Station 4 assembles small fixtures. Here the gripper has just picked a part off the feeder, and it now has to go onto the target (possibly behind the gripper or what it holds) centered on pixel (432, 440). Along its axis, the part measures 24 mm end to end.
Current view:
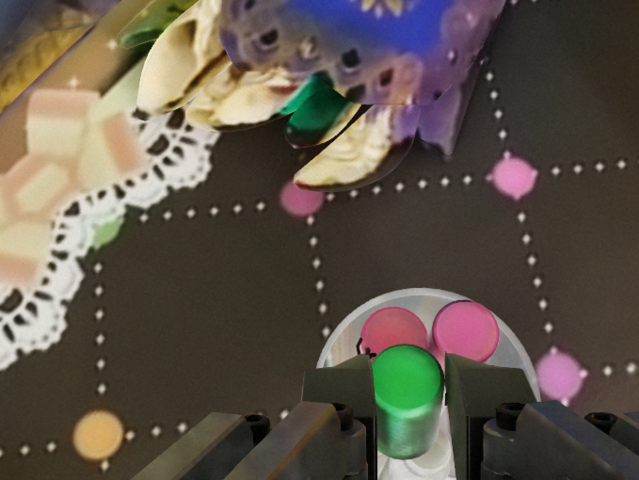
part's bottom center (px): (402, 424)
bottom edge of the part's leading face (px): (404, 460)
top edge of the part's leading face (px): (401, 391)
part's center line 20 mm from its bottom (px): (405, 384)
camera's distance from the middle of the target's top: 26.7 cm

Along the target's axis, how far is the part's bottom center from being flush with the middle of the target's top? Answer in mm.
Can't tell exactly when looking along the axis: roughly 0 to 26 mm. A side view would settle it.
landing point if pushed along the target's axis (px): (395, 440)

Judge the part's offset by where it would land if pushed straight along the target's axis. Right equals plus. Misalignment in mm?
-8.9 mm

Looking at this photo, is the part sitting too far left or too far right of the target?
It's sitting too far left.

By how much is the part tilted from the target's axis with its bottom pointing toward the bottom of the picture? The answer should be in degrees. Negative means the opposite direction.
12

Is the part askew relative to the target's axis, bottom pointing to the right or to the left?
right

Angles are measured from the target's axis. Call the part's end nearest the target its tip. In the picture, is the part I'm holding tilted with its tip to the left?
No
